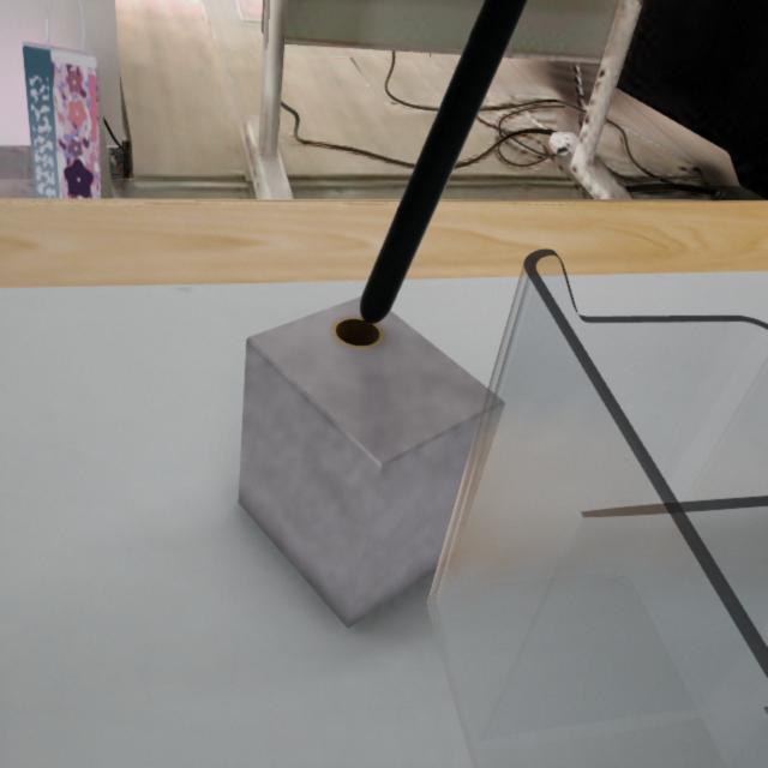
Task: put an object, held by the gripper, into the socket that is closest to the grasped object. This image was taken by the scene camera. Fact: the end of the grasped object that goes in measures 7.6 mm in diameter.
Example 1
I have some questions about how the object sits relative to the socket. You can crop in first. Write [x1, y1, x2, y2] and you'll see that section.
[300, 220, 450, 370]
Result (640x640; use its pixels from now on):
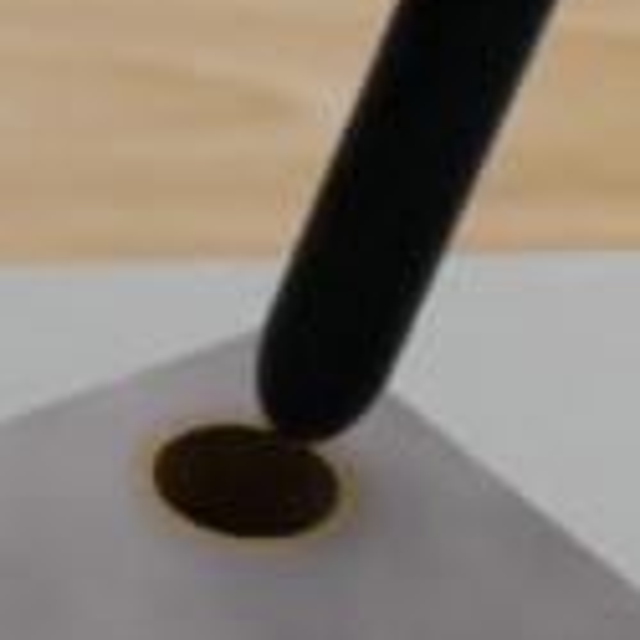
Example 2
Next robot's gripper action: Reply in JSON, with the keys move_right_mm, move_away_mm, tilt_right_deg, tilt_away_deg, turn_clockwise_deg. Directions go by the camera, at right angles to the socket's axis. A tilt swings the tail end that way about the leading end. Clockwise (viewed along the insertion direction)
{"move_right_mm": -2.0, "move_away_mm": -0.5, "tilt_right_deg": -11, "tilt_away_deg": -2, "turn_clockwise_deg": 0}
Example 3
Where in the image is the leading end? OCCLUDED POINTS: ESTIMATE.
[290, 434]
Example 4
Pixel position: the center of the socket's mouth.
[246, 480]
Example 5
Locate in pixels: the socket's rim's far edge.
[255, 426]
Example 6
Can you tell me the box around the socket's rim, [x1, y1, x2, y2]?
[153, 424, 339, 539]
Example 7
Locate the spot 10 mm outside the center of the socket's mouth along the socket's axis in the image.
[270, 333]
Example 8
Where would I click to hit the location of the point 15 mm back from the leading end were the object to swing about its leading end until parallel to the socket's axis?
[329, 205]
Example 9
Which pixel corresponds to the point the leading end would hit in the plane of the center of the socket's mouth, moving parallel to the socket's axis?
[283, 481]
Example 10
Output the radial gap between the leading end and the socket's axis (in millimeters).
2.1 mm
